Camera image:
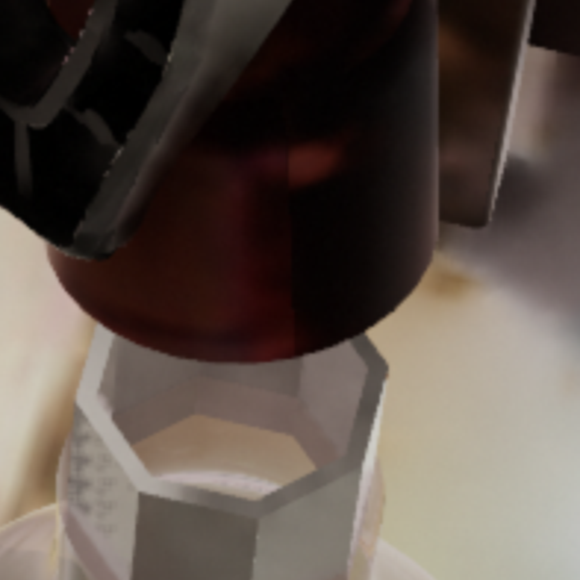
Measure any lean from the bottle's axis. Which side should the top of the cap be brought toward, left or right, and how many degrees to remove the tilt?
Right, 6°
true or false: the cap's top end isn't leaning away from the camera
false
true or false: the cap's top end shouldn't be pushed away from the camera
true
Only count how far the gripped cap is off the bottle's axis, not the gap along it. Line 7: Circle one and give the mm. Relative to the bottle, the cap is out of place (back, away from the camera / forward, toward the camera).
Back, away from the camera, 4.2 mm
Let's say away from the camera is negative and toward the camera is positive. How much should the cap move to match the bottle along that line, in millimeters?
+4.2 mm
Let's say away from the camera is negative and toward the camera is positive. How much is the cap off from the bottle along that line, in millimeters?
-4.2 mm
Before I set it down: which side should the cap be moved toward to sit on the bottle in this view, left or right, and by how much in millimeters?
Right, 0.8 millimeters
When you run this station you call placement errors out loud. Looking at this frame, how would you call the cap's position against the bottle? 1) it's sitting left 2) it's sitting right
1
